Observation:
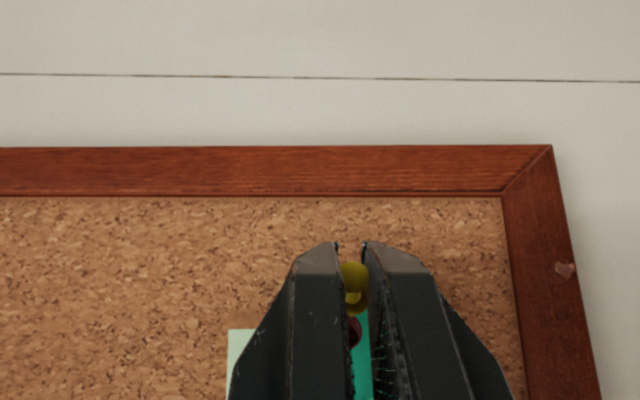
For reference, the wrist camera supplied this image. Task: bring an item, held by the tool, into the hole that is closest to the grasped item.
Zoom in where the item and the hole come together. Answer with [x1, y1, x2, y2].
[290, 260, 400, 370]
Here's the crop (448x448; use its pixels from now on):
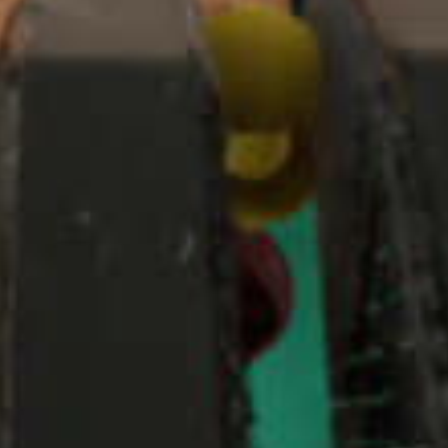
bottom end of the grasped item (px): (249, 233)
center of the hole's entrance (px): (215, 290)
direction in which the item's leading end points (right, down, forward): [0.04, 0.56, 0.83]
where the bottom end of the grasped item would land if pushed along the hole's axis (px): (248, 248)
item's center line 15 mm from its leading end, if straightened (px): (251, 179)
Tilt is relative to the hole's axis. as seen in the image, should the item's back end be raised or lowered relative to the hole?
it should be lowered.
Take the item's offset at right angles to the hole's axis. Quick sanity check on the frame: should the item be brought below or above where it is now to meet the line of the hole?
Below
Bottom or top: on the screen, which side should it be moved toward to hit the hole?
bottom
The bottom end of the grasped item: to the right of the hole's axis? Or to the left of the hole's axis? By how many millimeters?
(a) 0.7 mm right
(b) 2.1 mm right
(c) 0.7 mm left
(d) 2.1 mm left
b
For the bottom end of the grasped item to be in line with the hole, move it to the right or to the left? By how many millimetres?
2.1 mm left
